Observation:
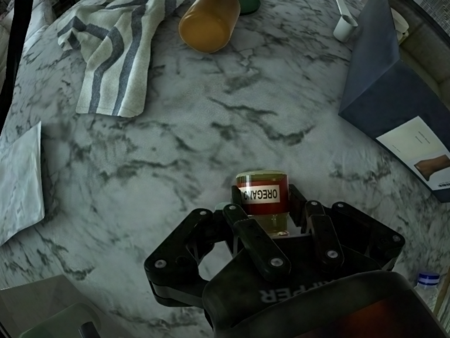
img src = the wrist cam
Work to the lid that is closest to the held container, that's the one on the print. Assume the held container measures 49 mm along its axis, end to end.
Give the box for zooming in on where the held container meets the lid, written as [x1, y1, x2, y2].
[200, 130, 310, 240]
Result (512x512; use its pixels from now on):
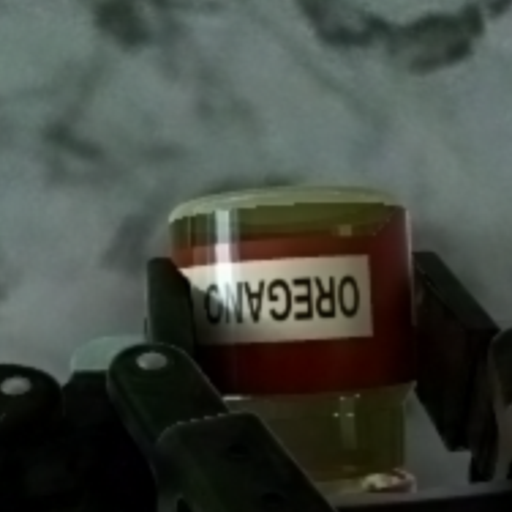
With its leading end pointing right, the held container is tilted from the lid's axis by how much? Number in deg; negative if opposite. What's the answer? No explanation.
1
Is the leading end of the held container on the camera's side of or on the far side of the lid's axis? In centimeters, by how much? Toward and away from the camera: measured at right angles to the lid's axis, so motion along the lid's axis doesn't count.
Hard to tell from this view: probably between 1.2 cm to the camera's side and 0.3 cm to the far side. A closer look or another angle would help.
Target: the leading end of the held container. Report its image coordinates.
[297, 465]
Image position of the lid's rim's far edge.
[297, 466]
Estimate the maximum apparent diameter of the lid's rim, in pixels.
218
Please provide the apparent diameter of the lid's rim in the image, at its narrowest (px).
32
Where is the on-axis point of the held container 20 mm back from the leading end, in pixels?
[293, 357]
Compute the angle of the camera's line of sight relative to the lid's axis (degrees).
82
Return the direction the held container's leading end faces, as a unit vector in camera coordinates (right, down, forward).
[0.04, 0.99, -0.16]
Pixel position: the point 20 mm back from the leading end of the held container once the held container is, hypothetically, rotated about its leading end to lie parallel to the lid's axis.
[294, 357]
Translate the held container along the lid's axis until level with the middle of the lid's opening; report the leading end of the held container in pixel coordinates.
[298, 482]
